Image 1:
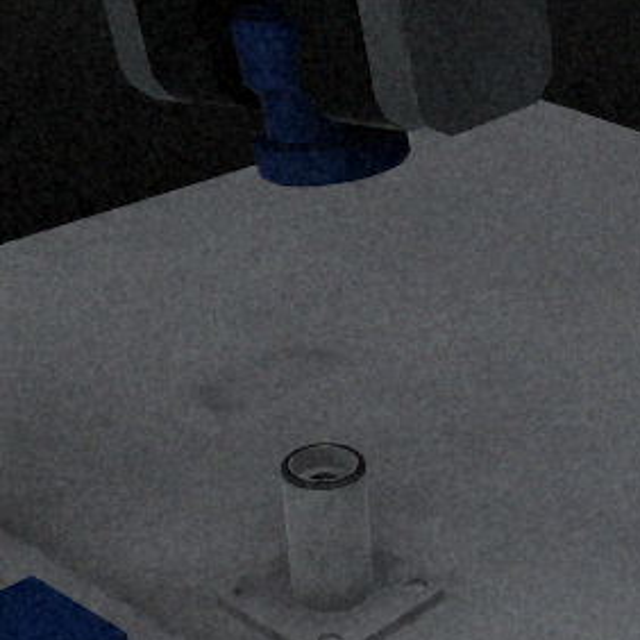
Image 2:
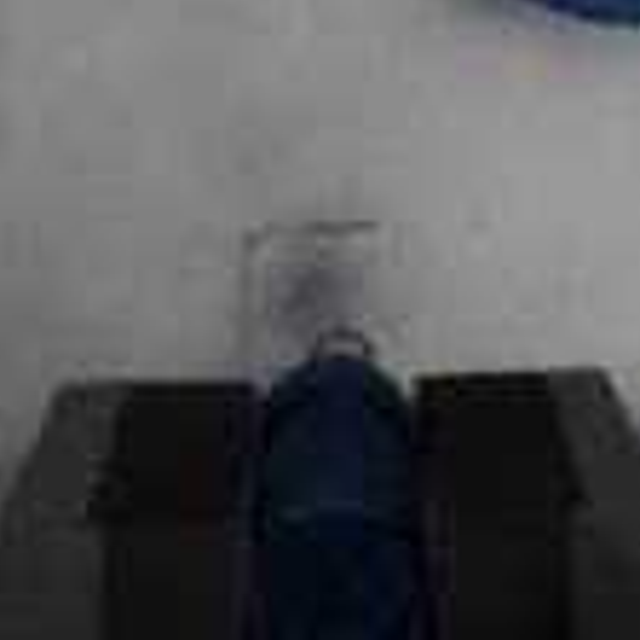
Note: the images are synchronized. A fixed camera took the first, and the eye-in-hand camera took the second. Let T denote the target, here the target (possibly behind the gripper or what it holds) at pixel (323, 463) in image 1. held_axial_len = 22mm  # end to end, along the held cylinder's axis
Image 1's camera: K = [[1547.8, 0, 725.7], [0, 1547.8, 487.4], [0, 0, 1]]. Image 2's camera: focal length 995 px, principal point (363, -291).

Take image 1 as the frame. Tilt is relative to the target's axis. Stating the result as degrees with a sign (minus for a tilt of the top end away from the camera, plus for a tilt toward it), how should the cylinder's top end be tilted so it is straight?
+6°
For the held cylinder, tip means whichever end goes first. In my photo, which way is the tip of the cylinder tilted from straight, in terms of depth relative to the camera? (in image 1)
Toward the camera
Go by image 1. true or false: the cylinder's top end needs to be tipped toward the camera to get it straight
true
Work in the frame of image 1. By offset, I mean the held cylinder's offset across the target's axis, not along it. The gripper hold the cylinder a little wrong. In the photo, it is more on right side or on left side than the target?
Right side
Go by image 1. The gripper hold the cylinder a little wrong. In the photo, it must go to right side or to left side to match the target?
Left side
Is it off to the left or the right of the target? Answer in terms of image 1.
right
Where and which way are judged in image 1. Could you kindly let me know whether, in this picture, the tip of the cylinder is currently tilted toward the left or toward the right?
The tip is tilted toward the right.
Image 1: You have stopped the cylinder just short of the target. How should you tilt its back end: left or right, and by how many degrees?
Right, 9°
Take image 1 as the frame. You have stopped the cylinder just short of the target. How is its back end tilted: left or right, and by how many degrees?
Left, 9°
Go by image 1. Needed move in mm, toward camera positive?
10.4 mm
